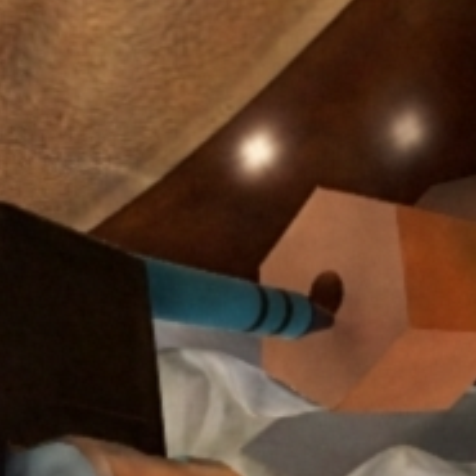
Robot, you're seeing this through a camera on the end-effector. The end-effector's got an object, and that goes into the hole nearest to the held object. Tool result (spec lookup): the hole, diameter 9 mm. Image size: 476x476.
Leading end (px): (329, 321)
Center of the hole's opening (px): (326, 294)
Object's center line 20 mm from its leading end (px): (264, 310)
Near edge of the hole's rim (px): (343, 296)
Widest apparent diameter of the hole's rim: 50 px
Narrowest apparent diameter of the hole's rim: 34 px
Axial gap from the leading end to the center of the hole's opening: 2.2 mm
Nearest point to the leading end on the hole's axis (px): (317, 293)
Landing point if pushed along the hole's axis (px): (338, 322)
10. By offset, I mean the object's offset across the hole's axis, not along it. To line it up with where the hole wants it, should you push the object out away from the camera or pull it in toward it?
Push out
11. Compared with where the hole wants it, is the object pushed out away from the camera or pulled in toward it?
Pulled in
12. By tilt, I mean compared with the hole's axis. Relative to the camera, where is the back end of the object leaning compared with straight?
Toward the camera
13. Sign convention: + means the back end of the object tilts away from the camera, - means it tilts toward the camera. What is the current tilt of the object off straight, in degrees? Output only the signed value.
-15
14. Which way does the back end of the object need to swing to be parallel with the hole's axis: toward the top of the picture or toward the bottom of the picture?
Down
